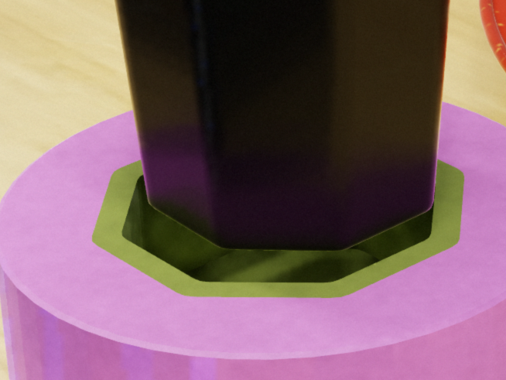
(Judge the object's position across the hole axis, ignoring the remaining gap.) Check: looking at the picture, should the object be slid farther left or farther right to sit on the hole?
Farther left

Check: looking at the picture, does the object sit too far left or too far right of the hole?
Too far right

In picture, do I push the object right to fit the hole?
No

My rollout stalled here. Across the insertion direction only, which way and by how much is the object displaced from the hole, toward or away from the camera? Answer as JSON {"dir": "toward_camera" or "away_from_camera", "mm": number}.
{"dir": "away_from_camera", "mm": 0.6}

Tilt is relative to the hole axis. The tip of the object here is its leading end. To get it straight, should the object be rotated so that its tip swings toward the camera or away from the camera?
Toward the camera

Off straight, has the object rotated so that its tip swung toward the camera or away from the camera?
Away from the camera
